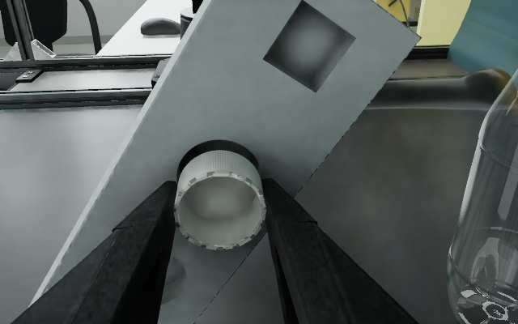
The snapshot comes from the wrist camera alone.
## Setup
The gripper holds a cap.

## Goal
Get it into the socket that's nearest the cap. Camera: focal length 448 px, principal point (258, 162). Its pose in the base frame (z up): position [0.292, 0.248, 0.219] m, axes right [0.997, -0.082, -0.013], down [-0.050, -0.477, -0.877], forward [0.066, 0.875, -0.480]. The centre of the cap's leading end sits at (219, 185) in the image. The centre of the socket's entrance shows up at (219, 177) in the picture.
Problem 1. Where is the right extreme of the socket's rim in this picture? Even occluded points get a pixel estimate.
(261, 177)
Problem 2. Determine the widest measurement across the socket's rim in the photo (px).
84
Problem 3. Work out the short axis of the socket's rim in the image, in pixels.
72
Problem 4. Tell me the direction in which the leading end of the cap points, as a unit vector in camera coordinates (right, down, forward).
[-0.09, -0.46, 0.88]
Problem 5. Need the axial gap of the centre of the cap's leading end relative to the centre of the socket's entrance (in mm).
3
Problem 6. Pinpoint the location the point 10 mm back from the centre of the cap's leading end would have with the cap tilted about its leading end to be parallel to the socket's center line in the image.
(220, 200)
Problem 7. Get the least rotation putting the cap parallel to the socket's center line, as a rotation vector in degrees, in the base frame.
[1, 0, 0]
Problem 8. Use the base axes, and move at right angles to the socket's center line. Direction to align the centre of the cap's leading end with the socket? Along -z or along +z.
+z
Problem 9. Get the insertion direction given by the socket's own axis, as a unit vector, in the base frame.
[0.00, 1.00, 0.00]
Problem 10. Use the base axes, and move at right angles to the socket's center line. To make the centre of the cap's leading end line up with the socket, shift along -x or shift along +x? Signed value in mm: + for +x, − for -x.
0
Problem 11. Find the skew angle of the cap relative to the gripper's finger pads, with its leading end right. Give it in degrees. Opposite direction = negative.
-2
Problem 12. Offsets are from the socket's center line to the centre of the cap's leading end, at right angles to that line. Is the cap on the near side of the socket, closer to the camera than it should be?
No
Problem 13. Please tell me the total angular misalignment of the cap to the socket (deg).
1
